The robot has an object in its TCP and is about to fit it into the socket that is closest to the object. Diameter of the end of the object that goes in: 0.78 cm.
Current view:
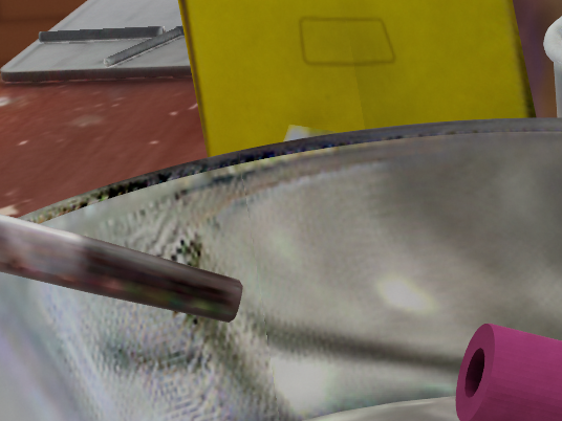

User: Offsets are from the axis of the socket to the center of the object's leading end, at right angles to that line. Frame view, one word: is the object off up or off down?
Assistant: up

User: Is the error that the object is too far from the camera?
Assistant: Yes

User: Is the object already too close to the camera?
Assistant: No

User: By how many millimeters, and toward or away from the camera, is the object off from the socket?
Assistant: 1.8 mm away from the camera.

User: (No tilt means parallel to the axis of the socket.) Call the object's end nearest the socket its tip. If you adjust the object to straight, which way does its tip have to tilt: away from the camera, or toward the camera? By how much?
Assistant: Away from the camera, 3 degrees

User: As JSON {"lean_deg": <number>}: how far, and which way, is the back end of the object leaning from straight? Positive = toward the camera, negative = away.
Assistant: {"lean_deg": -3}

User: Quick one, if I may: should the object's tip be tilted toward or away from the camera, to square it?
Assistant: Away
